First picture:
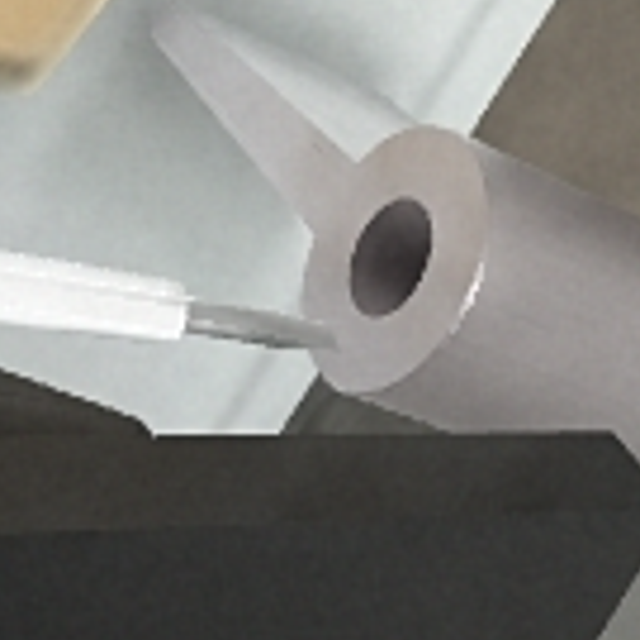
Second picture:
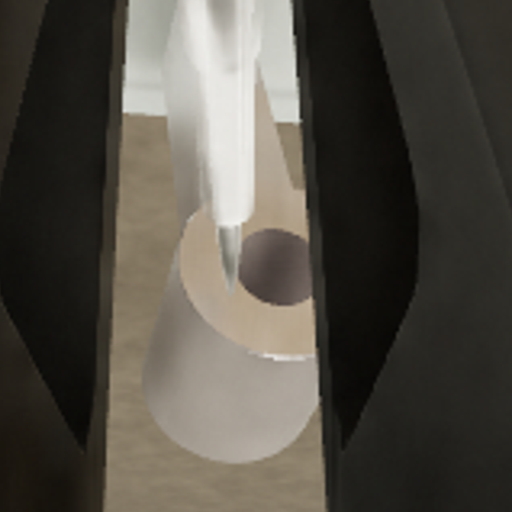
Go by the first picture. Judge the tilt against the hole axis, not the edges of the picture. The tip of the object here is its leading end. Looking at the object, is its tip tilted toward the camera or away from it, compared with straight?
toward

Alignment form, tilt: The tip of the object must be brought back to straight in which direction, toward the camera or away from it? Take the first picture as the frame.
The tip must be brought back 5° away from the camera.

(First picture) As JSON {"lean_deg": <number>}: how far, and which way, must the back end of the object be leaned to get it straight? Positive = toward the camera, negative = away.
{"lean_deg": 5}

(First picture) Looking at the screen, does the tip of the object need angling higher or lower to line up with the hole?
Lower

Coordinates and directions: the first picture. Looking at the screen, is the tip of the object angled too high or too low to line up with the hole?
Too high

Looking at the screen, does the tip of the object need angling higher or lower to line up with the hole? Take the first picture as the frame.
Lower

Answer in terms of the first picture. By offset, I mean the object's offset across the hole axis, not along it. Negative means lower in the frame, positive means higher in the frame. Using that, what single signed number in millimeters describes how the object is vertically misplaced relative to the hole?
-9 mm

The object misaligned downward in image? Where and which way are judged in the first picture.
Yes
